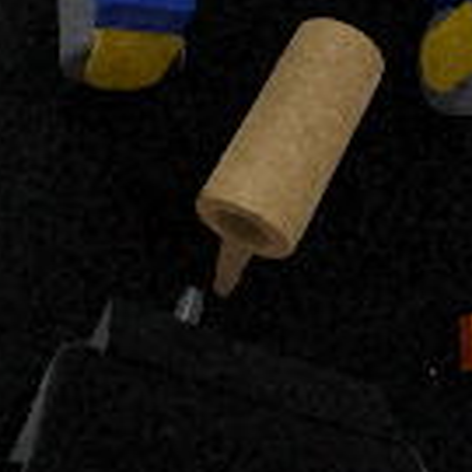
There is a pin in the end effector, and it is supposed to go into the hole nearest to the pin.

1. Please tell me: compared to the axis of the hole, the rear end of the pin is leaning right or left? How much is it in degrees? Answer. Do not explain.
right, 12 degrees
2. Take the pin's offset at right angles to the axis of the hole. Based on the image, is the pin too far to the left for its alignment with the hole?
Yes
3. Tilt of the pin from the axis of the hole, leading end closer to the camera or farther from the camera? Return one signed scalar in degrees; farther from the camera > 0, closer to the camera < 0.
2
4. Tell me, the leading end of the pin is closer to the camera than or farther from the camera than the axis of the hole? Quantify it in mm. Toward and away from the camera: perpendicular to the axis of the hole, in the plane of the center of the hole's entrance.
Can't tell exactly from this view: probably between 1.0 mm closer and 10.0 mm farther. I'd look again from closer, or from another side.
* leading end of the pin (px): (194, 289)
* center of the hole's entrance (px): (242, 229)
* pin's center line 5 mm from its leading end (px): (188, 307)
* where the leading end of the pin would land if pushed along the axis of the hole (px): (229, 231)
